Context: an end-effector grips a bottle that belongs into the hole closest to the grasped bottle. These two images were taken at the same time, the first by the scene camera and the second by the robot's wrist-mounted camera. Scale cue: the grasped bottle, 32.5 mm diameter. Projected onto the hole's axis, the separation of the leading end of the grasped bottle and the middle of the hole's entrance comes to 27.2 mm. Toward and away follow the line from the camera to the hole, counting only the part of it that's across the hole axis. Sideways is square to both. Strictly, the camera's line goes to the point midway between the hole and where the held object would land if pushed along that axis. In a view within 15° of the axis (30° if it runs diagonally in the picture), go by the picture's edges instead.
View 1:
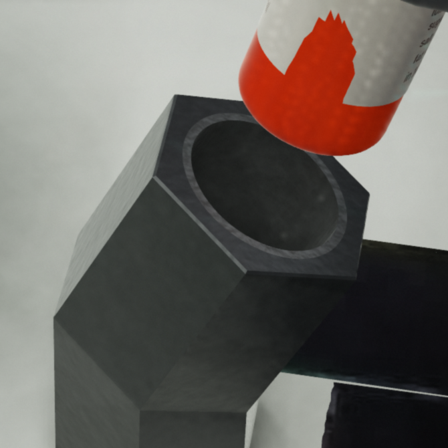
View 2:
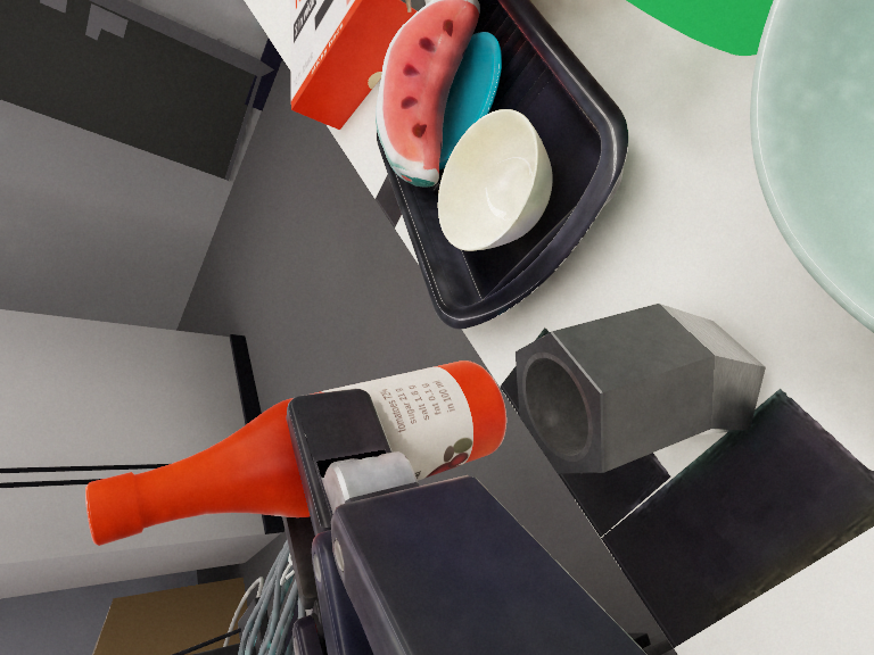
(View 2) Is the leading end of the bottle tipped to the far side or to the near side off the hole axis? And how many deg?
10° to the far side

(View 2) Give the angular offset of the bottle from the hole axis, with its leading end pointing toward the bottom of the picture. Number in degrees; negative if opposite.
1

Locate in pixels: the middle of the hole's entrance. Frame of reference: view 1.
(265, 184)

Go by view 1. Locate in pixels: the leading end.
(307, 111)

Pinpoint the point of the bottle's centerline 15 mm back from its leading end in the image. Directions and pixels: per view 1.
(333, 53)

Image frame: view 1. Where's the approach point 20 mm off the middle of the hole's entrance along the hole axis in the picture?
(311, 123)

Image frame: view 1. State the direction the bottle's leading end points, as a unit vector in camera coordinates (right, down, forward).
[-0.30, 0.73, 0.61]

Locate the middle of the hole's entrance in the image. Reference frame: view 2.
(554, 406)

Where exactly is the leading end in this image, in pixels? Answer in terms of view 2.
(480, 405)

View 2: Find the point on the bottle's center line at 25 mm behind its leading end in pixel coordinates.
(416, 423)

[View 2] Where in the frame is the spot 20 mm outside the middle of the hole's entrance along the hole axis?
(505, 422)

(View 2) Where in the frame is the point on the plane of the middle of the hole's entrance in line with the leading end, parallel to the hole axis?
(546, 384)

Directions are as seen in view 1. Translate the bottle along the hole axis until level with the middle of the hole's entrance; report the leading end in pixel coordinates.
(243, 196)

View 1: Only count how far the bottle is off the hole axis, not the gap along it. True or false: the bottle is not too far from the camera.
True

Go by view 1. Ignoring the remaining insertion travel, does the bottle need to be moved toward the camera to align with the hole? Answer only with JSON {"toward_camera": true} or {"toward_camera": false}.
{"toward_camera": false}
